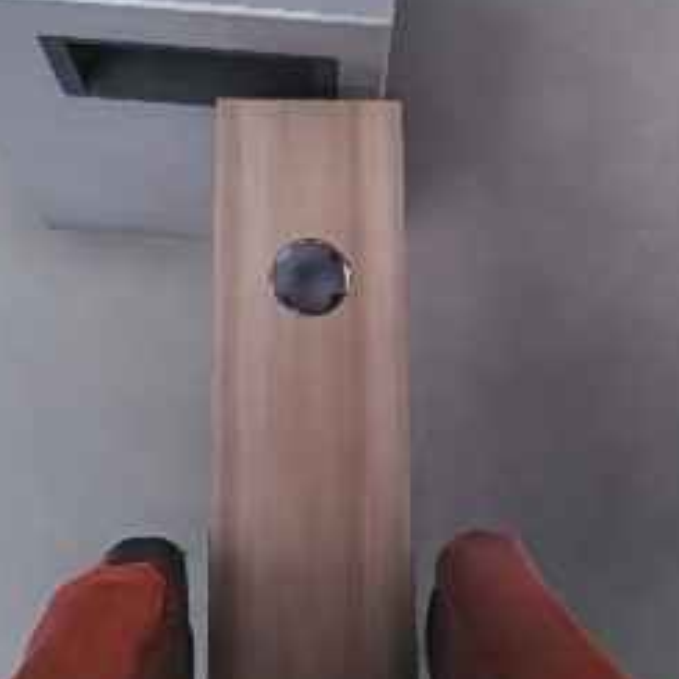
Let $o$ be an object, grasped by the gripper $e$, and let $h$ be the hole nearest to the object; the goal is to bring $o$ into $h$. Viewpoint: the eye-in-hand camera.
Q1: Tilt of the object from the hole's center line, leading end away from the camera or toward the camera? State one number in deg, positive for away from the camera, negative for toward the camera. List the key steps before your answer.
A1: If it were straight, the object would be seen about 70° from end-on
It's seen about 69° from end-on
Its back end leans 70 - 69 = 1° toward the camera, so its leading end points away from the camera
So: +1

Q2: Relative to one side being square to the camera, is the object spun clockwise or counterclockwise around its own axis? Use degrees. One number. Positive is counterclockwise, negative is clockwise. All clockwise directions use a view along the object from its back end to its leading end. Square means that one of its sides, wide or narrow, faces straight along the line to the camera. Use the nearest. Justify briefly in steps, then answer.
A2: Across its leading end, its midline runs from [216, 110] to [398, 112]
Square to the camera, that would run from [217, 112] to [398, 111]
So it's rolled about 3° clockwise
So: -3

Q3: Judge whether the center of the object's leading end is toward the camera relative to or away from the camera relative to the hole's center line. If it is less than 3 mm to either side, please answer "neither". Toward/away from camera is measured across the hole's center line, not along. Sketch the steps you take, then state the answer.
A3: Leading end at [307, 111], hole at [193, 77]
Gap along the axis ≈ 2.9 mm
Pushed straight in, it lands at [310, 85]
Its miss has a component of 5.5 px toward the camera
Scale that way ≈ 3.64 px/mm
Offset = 5.5 / 3.64 = 1.5 mm
So: neither

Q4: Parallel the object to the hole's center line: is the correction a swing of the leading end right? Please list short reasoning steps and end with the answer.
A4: Leading end at [307, 111]
50 mm back along its center line: [312, 637]
If it were straight, that would be at [259, 635]
The difference has a component of 51.2 px right
At about 11.21 px/mm, that's 51.2 / 11.21 = 4.6 mm
Its back end leans asin(4.6 / 50) = 5° that way, so its leading end points left
So: Yes

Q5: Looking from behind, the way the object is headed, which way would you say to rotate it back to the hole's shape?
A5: Counterclockwise.

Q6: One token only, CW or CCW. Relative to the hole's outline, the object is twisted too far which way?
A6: CW

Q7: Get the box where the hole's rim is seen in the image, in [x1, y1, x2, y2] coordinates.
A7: [64, 42, 312, 110]

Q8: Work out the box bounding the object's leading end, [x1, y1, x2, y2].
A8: [216, 96, 402, 126]

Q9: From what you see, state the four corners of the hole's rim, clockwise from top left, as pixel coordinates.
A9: [64, 42], [312, 61], [312, 110], [86, 92]

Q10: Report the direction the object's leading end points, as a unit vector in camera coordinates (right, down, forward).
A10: [-0.01, -0.95, 0.30]
